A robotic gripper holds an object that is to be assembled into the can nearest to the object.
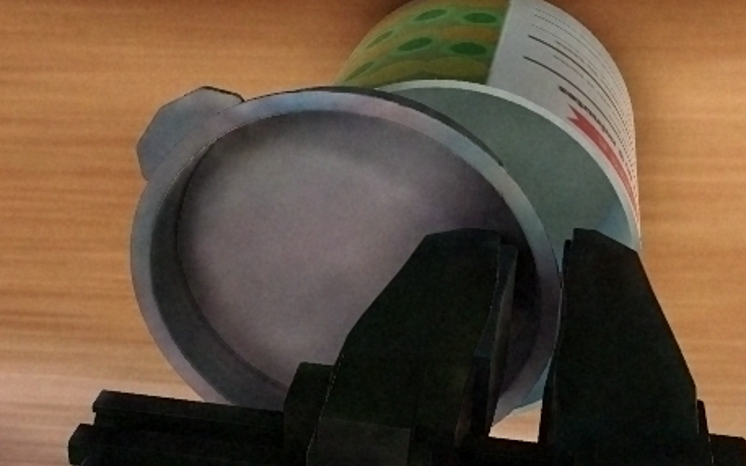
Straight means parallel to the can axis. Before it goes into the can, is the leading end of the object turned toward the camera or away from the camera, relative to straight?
toward

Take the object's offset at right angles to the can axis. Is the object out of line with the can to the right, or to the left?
left
